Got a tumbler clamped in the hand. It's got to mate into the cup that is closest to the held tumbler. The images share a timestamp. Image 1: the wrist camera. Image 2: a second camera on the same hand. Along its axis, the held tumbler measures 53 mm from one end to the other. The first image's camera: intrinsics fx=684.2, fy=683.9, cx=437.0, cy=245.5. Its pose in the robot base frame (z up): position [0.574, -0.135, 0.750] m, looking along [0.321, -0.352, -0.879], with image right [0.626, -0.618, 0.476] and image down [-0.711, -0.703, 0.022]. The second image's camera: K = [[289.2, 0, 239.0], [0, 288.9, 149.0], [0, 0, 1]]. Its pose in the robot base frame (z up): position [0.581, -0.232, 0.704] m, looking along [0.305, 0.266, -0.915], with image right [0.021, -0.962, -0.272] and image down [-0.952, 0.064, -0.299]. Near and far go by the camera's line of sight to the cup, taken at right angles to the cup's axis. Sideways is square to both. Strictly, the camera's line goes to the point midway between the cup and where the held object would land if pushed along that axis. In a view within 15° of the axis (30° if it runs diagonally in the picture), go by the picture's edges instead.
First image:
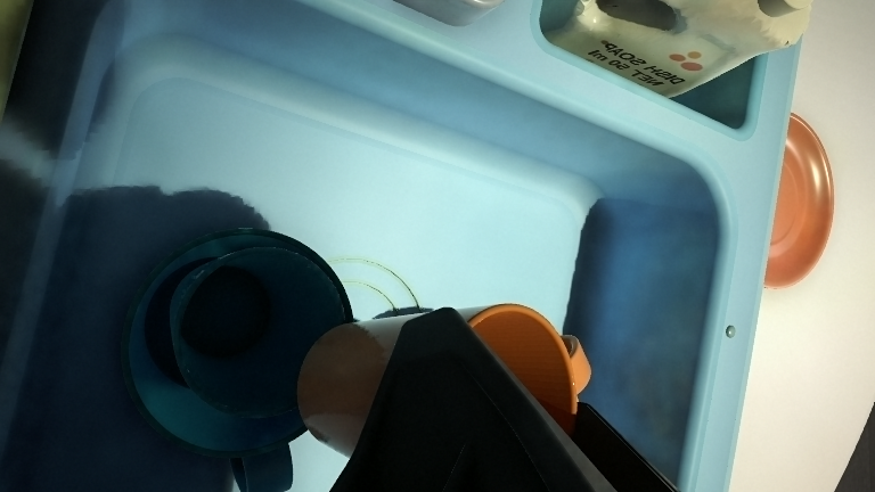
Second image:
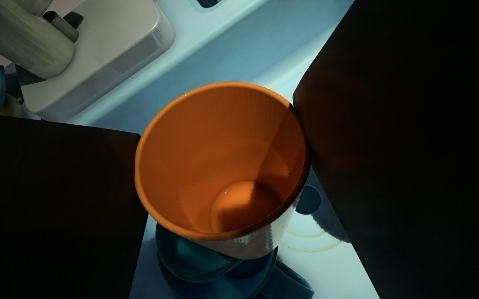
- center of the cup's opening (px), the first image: (265, 332)
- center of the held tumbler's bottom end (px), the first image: (349, 385)
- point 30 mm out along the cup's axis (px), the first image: (303, 352)
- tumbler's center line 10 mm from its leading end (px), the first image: (374, 389)
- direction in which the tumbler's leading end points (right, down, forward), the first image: [-0.67, 0.05, 0.74]
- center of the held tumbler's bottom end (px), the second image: (247, 218)
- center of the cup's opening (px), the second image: (198, 229)
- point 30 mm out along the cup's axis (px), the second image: (161, 225)
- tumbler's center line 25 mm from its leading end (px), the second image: (237, 193)
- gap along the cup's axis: 6.4 mm
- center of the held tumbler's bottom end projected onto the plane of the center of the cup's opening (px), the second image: (251, 219)
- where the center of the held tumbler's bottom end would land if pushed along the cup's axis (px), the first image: (340, 380)
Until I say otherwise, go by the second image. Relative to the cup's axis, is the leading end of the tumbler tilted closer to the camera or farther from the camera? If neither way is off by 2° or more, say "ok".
farther
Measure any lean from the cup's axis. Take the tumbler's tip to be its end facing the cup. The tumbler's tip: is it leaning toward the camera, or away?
away
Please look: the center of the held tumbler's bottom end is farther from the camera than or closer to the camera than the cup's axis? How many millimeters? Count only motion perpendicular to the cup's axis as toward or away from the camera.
21.7 mm closer
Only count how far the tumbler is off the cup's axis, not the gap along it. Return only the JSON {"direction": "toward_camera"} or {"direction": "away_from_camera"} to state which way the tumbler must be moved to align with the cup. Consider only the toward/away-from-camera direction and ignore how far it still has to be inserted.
{"direction": "away_from_camera"}
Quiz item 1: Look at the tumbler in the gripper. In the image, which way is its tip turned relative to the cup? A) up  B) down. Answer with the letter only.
B
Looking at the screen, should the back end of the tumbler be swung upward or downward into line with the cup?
downward
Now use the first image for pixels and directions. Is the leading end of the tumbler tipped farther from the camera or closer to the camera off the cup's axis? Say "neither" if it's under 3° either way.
closer
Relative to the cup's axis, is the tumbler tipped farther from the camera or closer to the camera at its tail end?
farther
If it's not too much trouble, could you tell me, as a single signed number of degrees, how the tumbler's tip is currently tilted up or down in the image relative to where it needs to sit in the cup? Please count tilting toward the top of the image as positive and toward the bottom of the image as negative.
-10.6°
